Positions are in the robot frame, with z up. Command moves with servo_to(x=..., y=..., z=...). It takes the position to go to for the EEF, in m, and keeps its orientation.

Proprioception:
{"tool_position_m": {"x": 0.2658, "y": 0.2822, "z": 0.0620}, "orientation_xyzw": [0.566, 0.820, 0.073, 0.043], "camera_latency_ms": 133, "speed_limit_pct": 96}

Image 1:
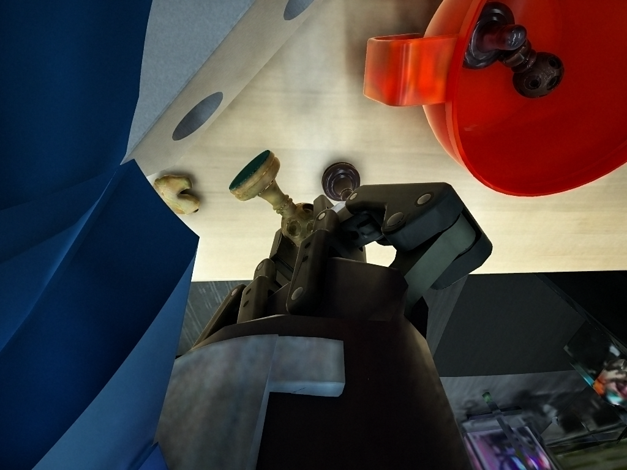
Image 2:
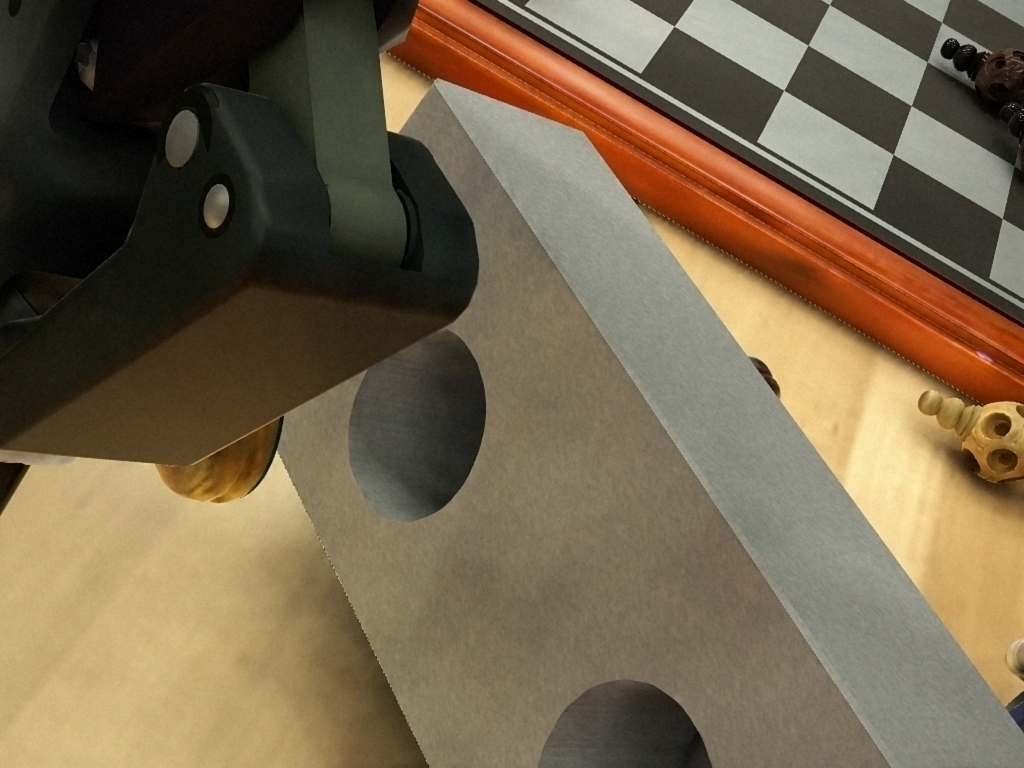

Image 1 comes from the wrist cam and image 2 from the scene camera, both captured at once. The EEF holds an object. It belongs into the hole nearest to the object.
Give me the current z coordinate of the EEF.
0.0620 m
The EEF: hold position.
servo_to(x=0.2658, y=0.2822, z=0.0620)
